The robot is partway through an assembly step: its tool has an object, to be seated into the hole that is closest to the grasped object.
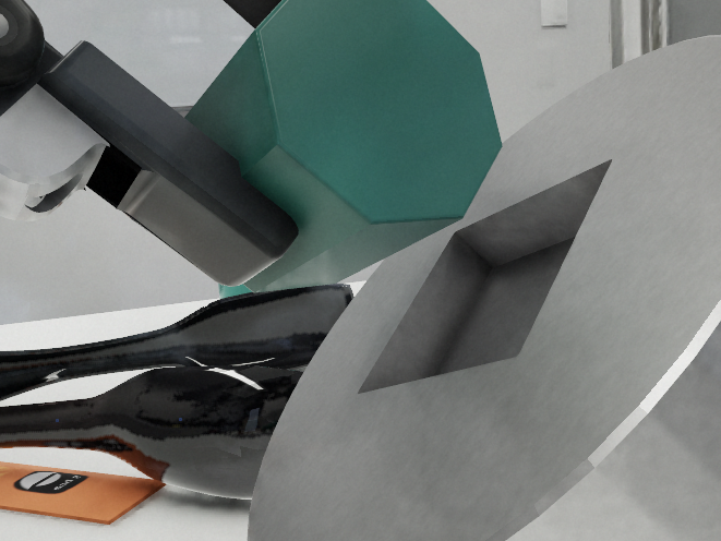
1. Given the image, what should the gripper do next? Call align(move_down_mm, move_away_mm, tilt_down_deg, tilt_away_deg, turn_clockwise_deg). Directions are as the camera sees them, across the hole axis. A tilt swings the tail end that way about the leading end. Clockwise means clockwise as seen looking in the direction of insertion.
align(-0.4, -11.1, -2, 0, 1)

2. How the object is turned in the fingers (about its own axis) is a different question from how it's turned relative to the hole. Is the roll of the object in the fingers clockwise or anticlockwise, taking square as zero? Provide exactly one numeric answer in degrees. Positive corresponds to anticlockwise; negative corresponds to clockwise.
1

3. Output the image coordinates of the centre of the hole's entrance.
[479, 281]

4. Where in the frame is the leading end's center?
[412, 220]

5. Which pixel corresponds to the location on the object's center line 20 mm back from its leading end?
[321, 141]

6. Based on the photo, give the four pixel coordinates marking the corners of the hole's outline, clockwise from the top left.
[454, 232], [613, 158], [518, 356], [356, 394]

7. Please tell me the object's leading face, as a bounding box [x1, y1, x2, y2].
[330, 139, 507, 290]

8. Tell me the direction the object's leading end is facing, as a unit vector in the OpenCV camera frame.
[0.71, 0.62, 0.32]

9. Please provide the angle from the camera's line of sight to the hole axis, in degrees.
69

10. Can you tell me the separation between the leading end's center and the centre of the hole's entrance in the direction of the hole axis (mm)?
12.1

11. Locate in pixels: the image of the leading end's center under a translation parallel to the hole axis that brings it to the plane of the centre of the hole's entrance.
[461, 267]
